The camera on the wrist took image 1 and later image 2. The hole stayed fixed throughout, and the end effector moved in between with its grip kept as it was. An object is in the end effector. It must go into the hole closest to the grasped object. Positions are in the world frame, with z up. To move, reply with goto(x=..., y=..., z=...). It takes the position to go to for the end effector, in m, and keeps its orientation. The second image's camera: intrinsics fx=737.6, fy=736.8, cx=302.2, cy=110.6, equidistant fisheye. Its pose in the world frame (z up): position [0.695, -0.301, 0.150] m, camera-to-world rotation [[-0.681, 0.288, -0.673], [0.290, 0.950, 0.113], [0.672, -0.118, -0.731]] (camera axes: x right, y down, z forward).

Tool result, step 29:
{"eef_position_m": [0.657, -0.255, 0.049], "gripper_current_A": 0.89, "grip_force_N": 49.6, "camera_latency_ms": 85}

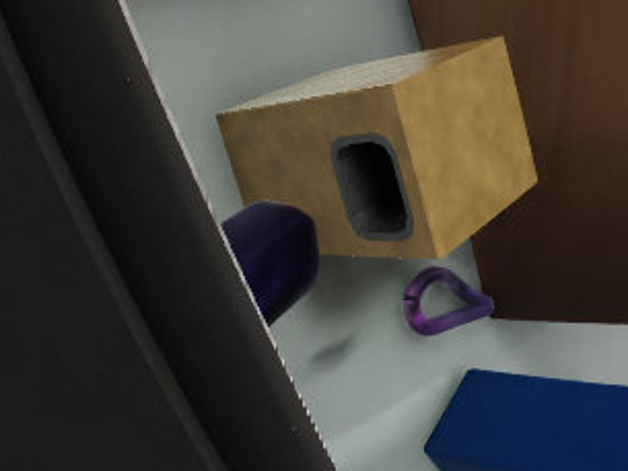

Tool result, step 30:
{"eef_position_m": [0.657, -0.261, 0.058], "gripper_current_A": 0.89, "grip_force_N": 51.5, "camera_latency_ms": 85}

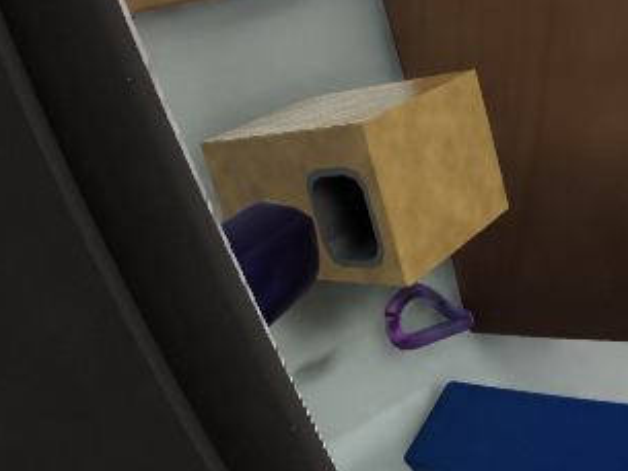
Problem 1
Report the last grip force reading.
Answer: 51.5 N

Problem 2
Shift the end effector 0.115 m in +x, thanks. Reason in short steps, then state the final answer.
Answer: Now at [0.657, -0.261, 0.058]
Move by [0.115, 0.000, 0.000]
x: 0.657 + 0.115 = 0.772
y: -0.261 + 0.000 = -0.261
z: 0.058 + 0.000 = 0.058
Answer: goto(x=0.772, y=-0.261, z=0.058)

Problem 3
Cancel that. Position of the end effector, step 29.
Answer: [0.657, -0.255, 0.049]
